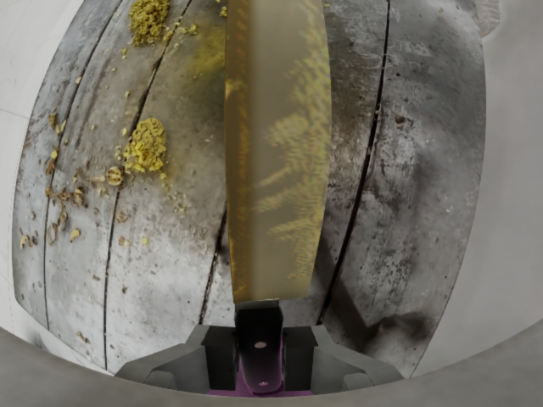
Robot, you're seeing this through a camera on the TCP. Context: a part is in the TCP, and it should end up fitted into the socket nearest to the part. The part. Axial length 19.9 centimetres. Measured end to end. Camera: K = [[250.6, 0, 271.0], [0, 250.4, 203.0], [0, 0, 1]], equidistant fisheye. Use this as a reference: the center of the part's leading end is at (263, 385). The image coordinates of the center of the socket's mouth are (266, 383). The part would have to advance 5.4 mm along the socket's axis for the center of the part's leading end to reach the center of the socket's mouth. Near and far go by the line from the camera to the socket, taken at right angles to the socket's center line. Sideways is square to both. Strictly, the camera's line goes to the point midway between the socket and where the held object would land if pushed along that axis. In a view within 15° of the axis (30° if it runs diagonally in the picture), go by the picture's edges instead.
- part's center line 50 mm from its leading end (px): (261, 344)
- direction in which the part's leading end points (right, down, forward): [-0.01, 0.87, 0.49]
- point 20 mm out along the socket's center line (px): (260, 374)
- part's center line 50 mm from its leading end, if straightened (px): (243, 353)
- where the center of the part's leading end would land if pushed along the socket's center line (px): (264, 387)

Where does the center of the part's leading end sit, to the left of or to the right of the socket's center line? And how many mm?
left, 1.7 mm

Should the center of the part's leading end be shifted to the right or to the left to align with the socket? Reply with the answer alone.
right

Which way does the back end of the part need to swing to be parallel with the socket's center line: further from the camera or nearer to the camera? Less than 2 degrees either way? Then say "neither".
neither

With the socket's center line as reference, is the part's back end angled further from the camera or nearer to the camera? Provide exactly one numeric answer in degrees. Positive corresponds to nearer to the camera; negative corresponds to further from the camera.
0

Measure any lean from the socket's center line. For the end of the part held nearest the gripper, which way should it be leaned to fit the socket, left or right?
left

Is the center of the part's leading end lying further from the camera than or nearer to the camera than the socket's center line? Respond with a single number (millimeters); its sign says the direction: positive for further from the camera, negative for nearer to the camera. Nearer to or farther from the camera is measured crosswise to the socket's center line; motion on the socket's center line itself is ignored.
-1.6
